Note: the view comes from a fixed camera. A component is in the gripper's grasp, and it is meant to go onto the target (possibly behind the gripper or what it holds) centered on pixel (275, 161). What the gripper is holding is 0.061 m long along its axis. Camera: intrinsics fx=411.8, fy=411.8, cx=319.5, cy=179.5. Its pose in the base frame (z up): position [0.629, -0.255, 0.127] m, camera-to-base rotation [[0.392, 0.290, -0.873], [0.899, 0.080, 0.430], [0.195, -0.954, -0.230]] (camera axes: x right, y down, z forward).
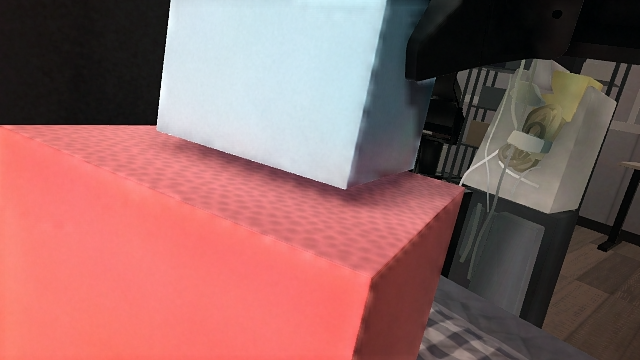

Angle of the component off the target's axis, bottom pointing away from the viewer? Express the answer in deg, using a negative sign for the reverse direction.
-1
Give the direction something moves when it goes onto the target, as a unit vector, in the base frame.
[0.00, 0.00, -1.00]
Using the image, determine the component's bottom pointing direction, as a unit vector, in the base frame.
[0.01, -0.01, -1.00]
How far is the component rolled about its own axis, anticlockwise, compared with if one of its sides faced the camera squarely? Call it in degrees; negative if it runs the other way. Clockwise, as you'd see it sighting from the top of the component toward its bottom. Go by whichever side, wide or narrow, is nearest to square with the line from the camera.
-29
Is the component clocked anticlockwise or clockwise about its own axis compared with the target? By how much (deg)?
0 deg
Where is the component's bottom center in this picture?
(298, 152)
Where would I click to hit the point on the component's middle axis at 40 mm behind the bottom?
(324, 19)
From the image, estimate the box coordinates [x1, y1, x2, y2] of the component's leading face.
[155, 131, 413, 191]
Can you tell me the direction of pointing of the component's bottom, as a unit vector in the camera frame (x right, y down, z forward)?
[-0.20, 0.96, 0.21]
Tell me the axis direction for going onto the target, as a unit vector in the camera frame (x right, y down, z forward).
[-0.19, 0.95, 0.23]
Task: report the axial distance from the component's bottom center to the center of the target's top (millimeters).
3 mm
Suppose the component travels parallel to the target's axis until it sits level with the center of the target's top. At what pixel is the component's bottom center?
(296, 162)
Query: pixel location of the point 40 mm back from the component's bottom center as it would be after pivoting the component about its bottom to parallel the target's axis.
(324, 18)
